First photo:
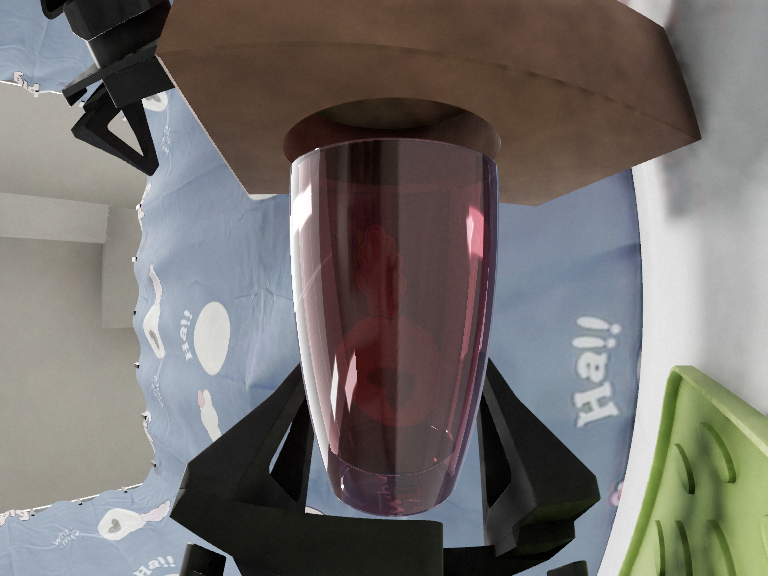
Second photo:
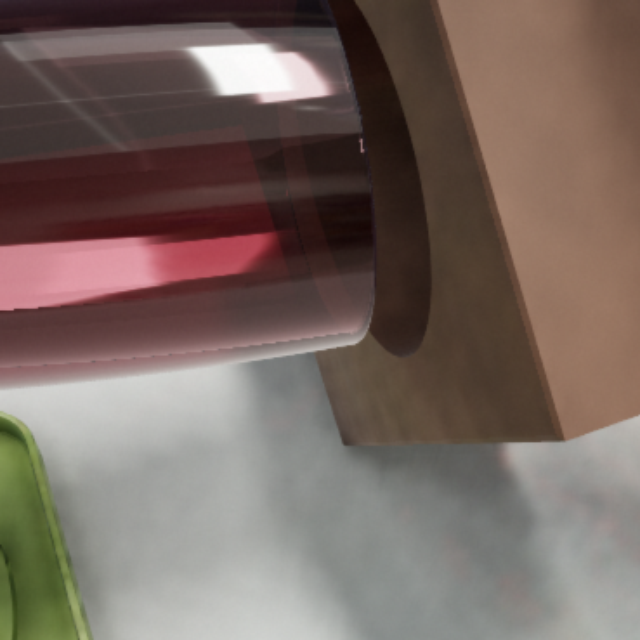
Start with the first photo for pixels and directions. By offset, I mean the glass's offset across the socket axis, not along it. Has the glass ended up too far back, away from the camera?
Yes
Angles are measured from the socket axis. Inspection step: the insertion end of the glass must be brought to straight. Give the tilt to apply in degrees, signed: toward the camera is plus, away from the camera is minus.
-5°
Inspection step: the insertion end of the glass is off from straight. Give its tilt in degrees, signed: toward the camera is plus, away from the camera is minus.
5°
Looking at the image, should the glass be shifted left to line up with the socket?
Yes
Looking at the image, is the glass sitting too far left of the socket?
No
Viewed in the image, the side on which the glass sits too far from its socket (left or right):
Right
